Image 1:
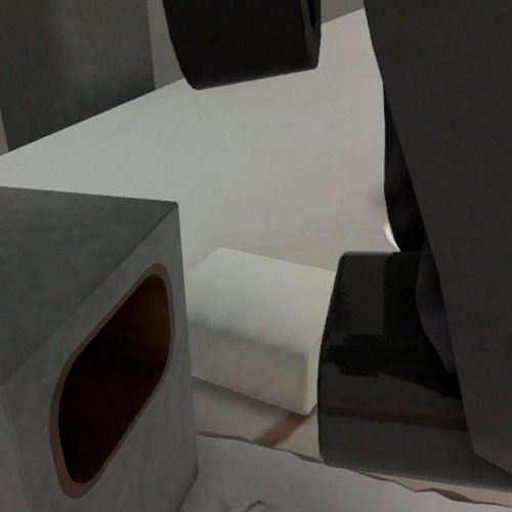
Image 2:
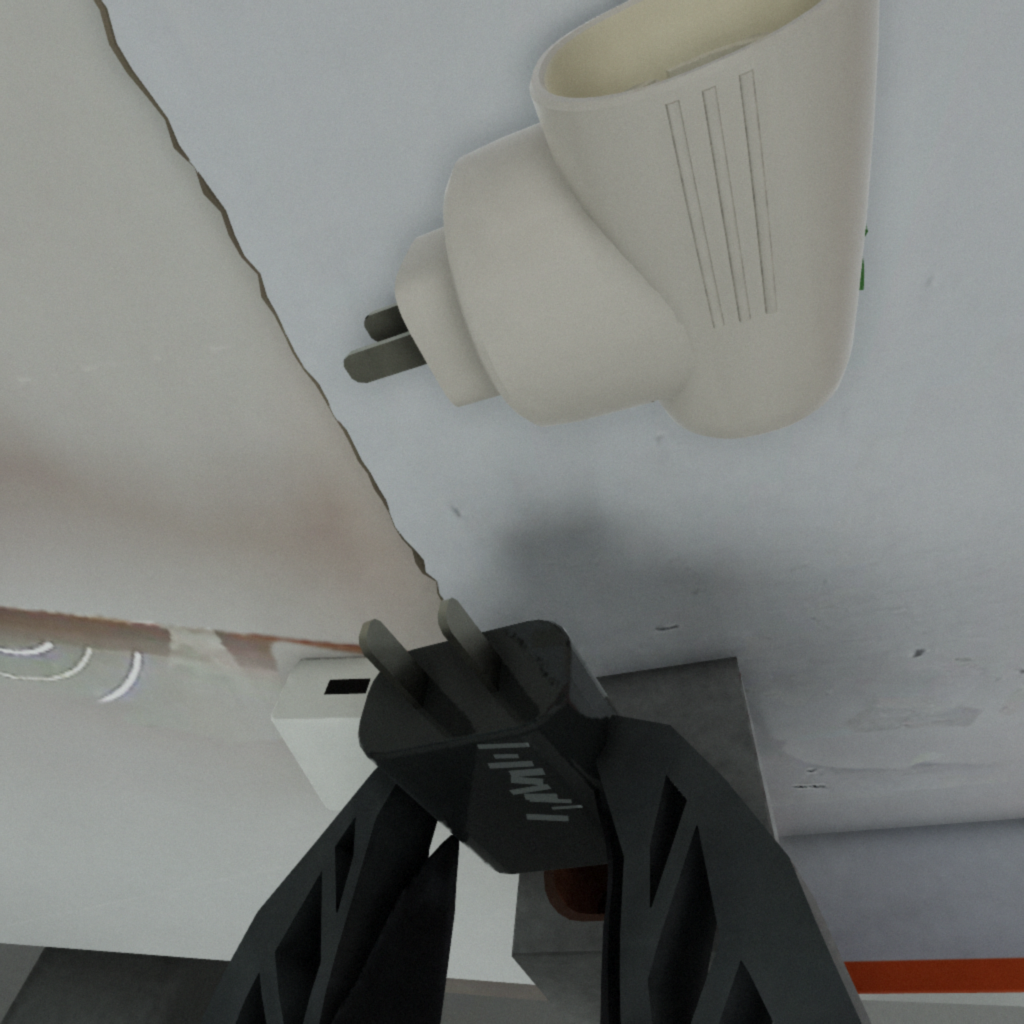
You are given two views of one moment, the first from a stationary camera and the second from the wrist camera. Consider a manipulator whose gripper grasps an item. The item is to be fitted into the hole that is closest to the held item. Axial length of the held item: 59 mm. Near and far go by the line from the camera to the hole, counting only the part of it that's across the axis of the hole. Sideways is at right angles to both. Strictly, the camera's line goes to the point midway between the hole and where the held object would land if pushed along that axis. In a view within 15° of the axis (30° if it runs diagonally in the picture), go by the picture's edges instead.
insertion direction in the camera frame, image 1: [-0.88, -0.13, 0.45]
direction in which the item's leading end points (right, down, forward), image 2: [0.43, 0.71, 0.56]
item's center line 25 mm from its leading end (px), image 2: (510, 745)
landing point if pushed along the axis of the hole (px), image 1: (133, 314)
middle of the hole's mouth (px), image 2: (639, 854)
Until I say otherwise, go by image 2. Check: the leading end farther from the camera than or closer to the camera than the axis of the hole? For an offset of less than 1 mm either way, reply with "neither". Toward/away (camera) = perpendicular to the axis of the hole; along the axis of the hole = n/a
closer
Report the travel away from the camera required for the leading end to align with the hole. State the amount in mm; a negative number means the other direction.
4.4
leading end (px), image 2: (568, 813)
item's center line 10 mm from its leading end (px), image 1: (406, 354)
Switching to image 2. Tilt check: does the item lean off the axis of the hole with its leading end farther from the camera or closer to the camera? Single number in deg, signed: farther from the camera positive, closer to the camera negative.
0.9
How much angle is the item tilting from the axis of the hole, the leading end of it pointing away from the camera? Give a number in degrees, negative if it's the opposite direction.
0.9
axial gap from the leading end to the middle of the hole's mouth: 32.4 mm
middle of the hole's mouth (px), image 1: (123, 371)
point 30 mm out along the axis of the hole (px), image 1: (304, 412)
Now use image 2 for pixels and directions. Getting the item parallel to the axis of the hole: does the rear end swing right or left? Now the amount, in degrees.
6.3° right
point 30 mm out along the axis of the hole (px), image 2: (602, 779)
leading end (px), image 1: (331, 349)
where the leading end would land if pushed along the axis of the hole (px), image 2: (613, 893)
